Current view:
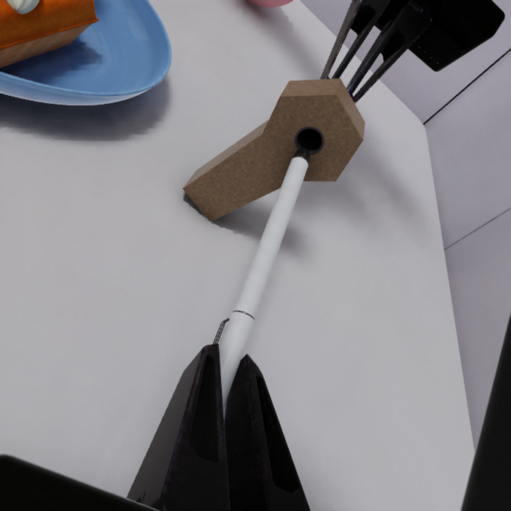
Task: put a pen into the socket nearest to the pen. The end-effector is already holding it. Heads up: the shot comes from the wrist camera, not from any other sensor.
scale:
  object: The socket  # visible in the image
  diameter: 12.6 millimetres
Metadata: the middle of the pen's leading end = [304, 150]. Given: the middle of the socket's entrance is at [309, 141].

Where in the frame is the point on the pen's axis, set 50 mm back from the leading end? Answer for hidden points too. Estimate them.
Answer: [274, 231]
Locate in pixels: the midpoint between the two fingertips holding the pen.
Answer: [223, 355]
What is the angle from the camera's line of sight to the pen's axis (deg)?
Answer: 46°
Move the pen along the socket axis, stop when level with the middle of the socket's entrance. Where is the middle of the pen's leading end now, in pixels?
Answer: [305, 146]
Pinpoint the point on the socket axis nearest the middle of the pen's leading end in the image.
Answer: [307, 145]
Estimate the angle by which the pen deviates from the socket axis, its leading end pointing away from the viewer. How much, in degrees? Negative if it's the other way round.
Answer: -21
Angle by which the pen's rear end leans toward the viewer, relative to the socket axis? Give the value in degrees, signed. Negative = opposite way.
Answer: -21
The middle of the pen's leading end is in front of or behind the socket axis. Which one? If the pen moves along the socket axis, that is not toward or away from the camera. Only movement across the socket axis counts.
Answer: Behind
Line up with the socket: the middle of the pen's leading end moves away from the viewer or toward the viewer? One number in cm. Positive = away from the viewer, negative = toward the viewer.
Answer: -0.3
